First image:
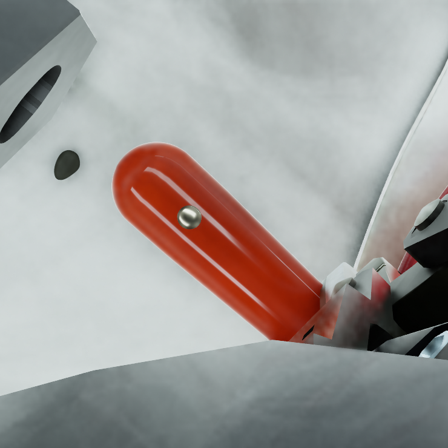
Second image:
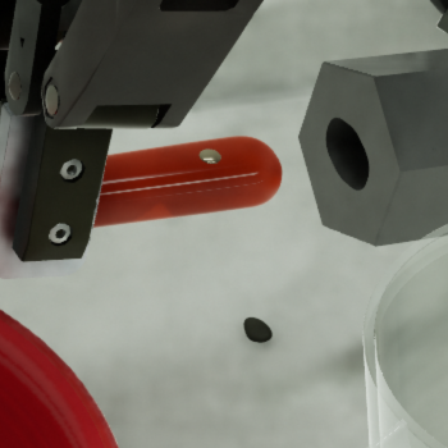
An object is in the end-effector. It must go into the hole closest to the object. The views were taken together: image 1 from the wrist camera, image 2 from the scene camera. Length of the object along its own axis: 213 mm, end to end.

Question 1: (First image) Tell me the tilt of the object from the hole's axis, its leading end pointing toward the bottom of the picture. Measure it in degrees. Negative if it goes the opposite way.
-4

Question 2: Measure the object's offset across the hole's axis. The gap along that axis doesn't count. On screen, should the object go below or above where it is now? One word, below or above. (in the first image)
below

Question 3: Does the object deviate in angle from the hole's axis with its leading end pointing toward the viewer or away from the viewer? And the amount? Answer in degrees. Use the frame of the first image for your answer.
Toward, 6°

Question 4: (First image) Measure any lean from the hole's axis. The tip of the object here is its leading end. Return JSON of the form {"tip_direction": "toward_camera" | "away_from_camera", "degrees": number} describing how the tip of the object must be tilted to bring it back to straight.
{"tip_direction": "away_from_camera", "degrees": 6}

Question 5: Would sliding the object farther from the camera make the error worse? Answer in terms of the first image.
No
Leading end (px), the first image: x=123, y=156
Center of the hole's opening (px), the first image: x=29, y=104
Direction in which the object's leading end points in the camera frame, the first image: [-0.70, -0.65, -0.28]
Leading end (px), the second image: x=278, y=166
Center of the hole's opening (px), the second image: x=347, y=153
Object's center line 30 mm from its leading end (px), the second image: x=145, y=185
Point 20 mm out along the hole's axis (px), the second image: x=267, y=163
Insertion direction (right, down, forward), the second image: [0.85, -0.13, 0.51]
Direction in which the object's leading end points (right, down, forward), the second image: [0.90, -0.15, 0.40]
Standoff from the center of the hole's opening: 19.4 mm
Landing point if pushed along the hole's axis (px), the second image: x=356, y=156
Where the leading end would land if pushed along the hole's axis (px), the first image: x=38, y=89
